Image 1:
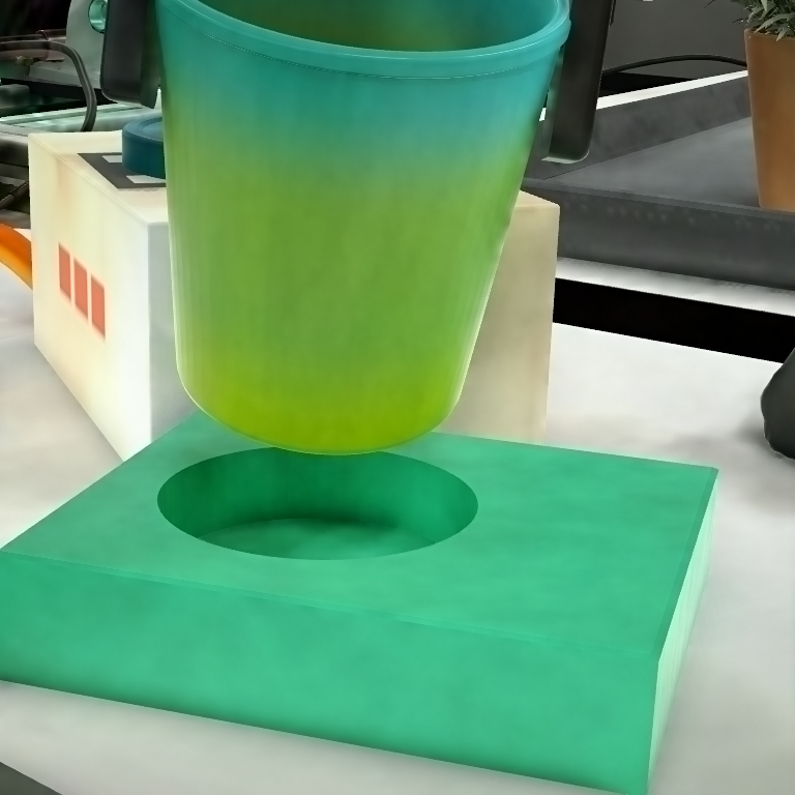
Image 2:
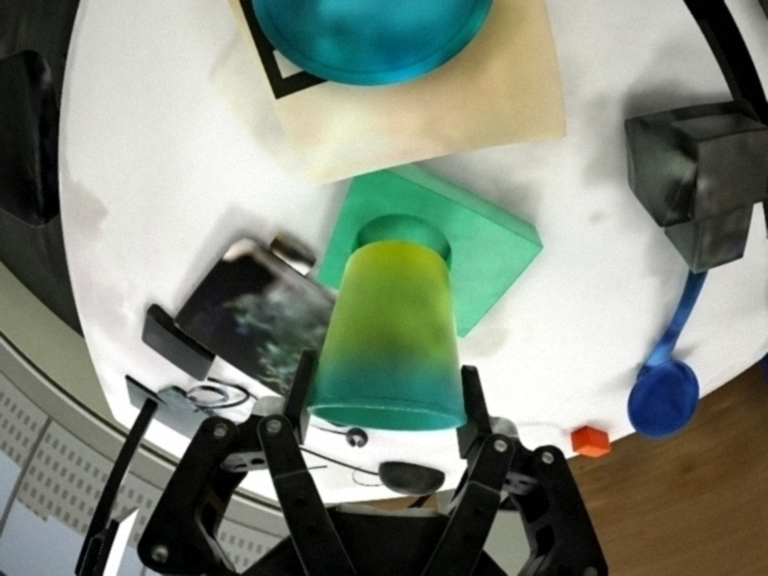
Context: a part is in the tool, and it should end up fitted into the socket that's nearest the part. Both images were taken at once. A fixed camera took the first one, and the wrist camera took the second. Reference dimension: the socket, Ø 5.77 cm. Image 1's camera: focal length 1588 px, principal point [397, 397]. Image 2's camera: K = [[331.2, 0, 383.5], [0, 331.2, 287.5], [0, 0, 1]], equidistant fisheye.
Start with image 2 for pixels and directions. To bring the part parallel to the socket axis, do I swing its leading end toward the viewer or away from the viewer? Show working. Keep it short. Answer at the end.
If it were straight, the part would be seen about 39° from end-on
It's seen about 56° from end-on
Its tail end leans 56 - 39 = 17° away from the viewer, so its leading end points toward the viewer
So: Away
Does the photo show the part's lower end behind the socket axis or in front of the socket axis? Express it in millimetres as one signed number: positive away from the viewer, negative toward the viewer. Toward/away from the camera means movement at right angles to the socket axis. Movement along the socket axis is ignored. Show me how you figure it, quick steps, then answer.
Image 2: leading end at [397, 270], socket at [401, 257]
Image 1: leading end at [319, 378], socket at [318, 497]
Let g be the gap along the axis, d the offset away from image 2's camera, and s the offset to the right in image 2
s ≈ -0.8 mm
In image 2 it looks 6.5 mm out along the axis: 0.61 g + 0.8 d = 6.5
In image 1 it looks 21.6 mm out along the axis: 0.94 g - 0.35 d - 0.02 s = 21.6
Solving: g = 20.2 mm, d = -7.3 mm
So: -7.3
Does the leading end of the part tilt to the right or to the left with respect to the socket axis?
Left
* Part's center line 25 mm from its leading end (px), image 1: [332, 257]
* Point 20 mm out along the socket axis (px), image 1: [321, 391]
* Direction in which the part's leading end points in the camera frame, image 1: [-0.12, 0.83, 0.55]
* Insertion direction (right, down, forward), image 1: [-0.04, 0.96, 0.29]
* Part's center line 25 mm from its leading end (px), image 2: [394, 314]
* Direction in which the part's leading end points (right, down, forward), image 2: [0.08, -0.85, 0.51]
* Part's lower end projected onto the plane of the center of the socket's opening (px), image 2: [401, 247]
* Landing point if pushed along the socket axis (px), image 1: [316, 483]
